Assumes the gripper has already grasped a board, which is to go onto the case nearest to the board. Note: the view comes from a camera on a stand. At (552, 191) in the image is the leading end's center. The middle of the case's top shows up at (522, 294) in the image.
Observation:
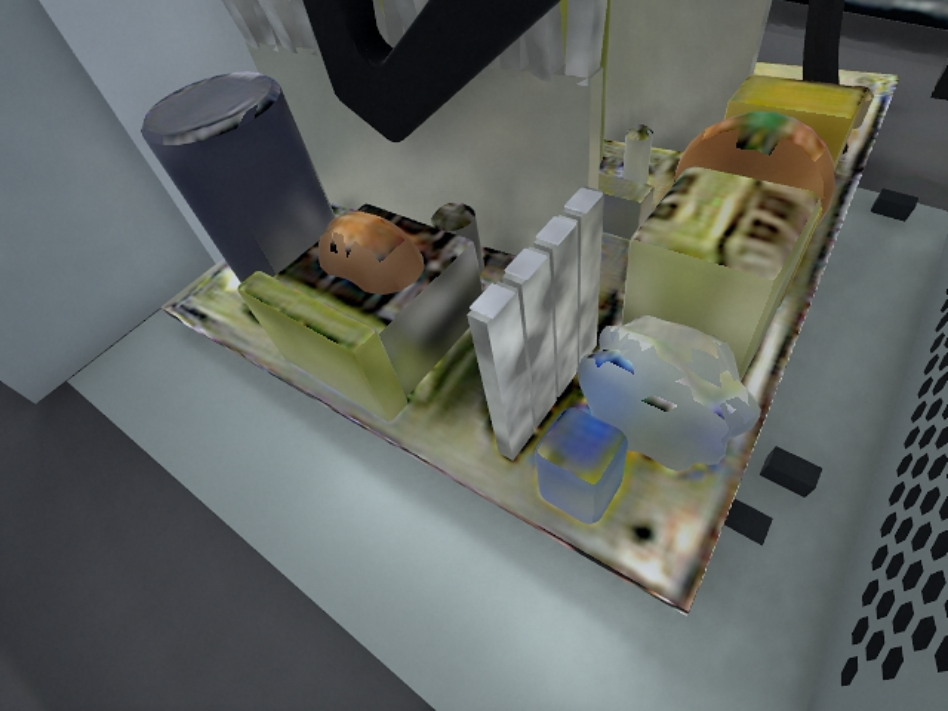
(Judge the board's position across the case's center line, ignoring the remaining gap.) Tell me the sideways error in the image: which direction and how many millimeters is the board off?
Right, 6 mm
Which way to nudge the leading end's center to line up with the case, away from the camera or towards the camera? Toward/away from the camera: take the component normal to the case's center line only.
towards
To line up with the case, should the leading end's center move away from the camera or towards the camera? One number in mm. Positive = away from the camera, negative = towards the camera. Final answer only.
-22
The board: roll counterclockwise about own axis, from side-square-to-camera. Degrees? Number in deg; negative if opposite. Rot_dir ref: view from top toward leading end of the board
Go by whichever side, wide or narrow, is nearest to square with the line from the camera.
-30
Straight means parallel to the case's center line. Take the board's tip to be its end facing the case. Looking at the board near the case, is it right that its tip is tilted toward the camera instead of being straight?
Yes
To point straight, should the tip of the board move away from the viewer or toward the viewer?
away
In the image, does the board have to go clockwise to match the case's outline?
Yes.
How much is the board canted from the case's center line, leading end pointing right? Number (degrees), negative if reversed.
4
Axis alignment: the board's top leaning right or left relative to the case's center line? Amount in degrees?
left, 4°
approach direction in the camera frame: [0.09, 0.59, 0.81]
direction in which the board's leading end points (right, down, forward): [0.15, 0.63, 0.76]
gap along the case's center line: 10 mm
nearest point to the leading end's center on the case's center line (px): (522, 261)
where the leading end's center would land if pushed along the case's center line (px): (551, 225)
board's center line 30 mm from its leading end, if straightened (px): (558, 50)
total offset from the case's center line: 23 mm
